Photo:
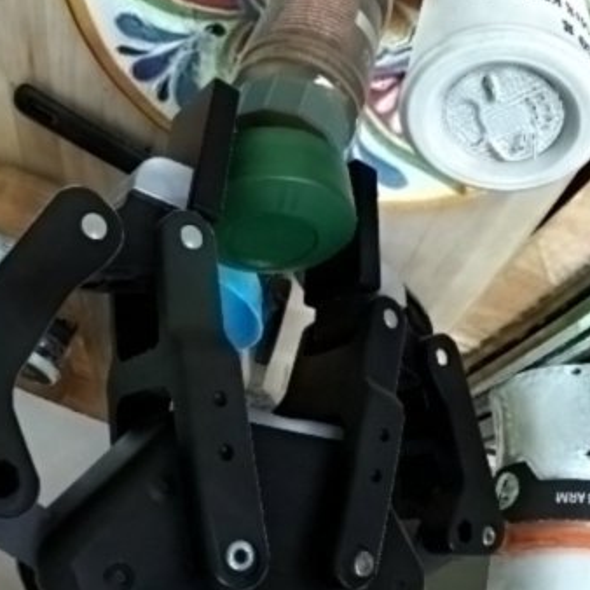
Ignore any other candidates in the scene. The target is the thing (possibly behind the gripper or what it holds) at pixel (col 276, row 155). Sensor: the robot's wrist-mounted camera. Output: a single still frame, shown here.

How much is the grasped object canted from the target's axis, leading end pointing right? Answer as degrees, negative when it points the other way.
-15
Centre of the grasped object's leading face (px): (269, 181)
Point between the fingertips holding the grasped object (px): (278, 139)
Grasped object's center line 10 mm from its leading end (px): (270, 213)
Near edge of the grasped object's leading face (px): (288, 127)
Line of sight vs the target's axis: 46 degrees
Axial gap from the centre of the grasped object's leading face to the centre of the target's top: 9.1 mm
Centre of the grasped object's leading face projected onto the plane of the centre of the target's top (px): (278, 156)
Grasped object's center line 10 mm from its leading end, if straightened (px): (260, 210)
